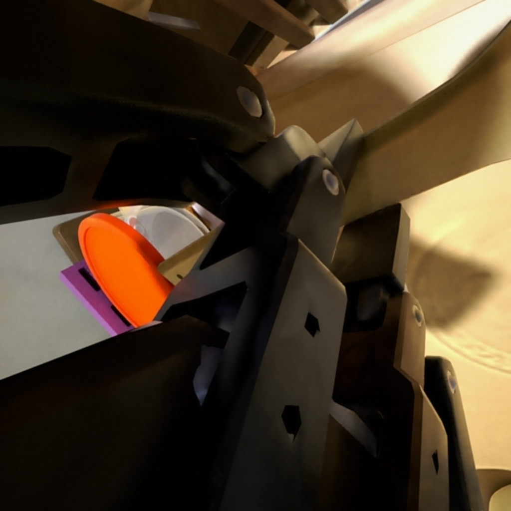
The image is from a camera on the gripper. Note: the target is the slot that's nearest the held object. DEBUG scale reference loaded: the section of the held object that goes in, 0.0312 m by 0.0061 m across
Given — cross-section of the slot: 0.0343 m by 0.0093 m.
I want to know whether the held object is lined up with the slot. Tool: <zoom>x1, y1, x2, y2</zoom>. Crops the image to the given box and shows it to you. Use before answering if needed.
<zoom>60, 240, 200, 380</zoom>
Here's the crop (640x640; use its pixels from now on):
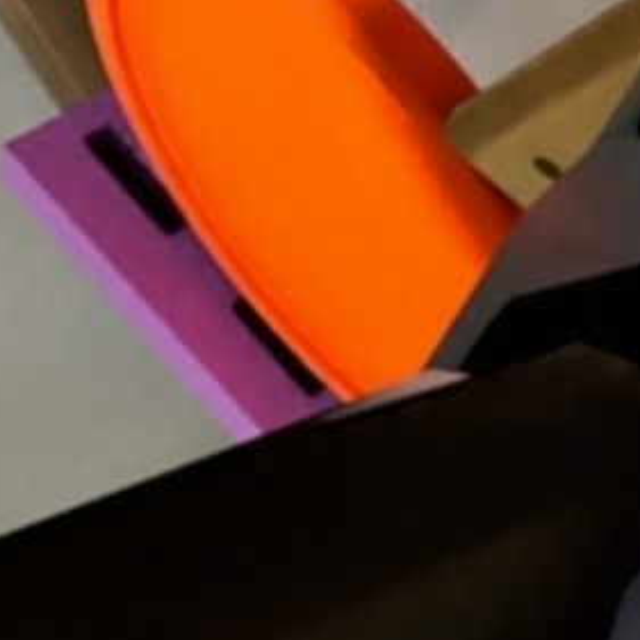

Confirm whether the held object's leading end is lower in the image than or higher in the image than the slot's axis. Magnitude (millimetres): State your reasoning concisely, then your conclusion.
Leading end at x=514, y=179, slot at x=284, y=342
Gap along the axis ≈ 167.8 mm
Pushed straight in, it lands at x=285, y=343
Its miss has a component of 1.0 px toward the bottom of the picture
Scale that way ≈ 3.72 px/mm
Offset = 1.0 / 3.72 = 0.3 mm
Final answer: 0.3 mm lower

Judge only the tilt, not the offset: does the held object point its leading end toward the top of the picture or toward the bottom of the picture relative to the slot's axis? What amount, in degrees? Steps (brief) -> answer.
Leading end at x=514, y=179
20 mm back along its center line: x=563, y=154
If it were straight, that would be at x=561, y=145
The difference has a component of 8.0 px toward the bottom of the picture
At about 5.85 px/mm, that's 8.0 / 5.85 = 1.4 mm
Its back end leans asin(1.4 / 20) = 4° that way, so its leading end points toward the top of the picture
Final answer: 4° up

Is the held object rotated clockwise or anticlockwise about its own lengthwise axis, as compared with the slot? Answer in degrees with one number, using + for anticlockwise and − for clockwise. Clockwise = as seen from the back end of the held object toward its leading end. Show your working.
Across its leading end, its midline runs from x=448, y=123 to x=577, y=232
Matched to the slot, that would run from x=461, y=111 to x=565, y=245
So it's rolled about 12° anticlockwise
Final answer: 12

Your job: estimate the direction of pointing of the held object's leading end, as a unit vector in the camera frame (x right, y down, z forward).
[-0.63, 0.27, 0.73]

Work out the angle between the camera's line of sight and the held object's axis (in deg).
25
